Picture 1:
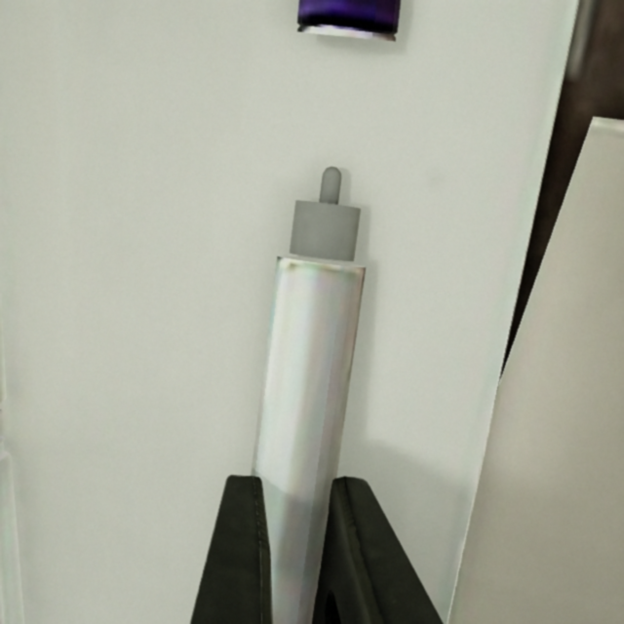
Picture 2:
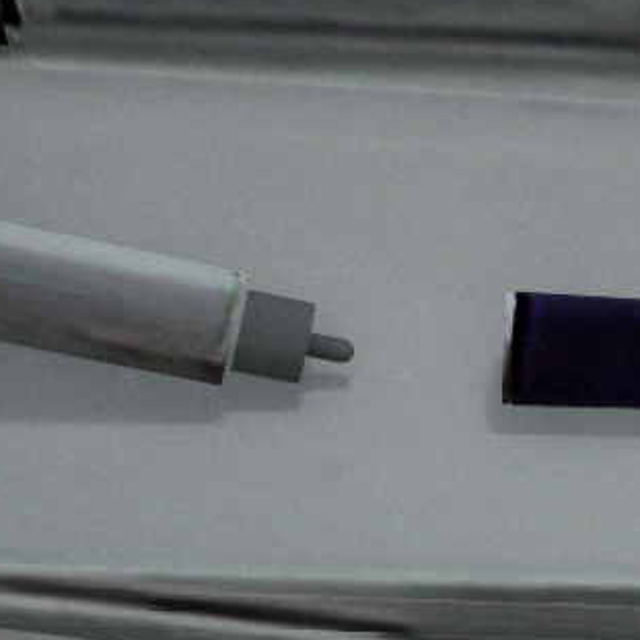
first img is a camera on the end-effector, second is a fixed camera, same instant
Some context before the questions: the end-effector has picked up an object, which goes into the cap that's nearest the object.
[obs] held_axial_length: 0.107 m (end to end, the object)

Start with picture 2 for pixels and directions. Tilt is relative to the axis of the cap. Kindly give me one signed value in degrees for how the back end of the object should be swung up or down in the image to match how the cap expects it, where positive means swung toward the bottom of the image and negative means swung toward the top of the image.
+9°
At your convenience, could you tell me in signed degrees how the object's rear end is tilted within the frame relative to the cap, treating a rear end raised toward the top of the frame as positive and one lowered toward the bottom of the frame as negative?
+9°
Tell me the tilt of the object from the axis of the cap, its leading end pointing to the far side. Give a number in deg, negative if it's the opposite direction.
11
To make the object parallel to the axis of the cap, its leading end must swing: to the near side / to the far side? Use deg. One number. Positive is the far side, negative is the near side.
-11
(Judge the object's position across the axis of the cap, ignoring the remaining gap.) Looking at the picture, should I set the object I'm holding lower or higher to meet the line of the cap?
higher
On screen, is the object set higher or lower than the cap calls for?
lower
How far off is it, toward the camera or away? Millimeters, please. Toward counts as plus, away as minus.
-2.0 mm
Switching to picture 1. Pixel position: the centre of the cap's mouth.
[346, 36]
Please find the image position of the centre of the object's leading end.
[333, 166]
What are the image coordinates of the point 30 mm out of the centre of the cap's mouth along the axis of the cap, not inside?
[323, 259]
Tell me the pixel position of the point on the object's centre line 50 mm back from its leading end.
[289, 506]
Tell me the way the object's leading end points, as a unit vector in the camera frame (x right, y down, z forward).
[0.13, -0.99, -0.11]
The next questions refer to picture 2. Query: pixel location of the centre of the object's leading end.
[353, 353]
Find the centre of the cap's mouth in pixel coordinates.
[505, 347]
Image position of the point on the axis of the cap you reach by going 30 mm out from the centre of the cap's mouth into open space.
[235, 335]
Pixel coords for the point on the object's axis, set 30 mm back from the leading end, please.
[78, 297]
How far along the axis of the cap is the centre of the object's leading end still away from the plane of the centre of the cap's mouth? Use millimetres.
17.1 mm
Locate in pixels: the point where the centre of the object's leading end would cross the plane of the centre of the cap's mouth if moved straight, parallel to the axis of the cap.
[505, 360]
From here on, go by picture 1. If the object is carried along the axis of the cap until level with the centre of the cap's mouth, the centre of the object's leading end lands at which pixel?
[346, 36]
